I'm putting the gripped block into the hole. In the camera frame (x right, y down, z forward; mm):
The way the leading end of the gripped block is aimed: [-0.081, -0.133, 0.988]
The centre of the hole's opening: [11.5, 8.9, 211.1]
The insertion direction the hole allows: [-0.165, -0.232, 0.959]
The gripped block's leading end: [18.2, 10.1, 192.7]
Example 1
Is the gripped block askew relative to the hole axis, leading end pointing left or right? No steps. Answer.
right
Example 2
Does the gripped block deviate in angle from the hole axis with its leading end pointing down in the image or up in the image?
down
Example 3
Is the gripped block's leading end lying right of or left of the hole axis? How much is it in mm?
3.6 mm right
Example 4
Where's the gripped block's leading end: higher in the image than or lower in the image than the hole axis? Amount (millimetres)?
3.2 mm higher
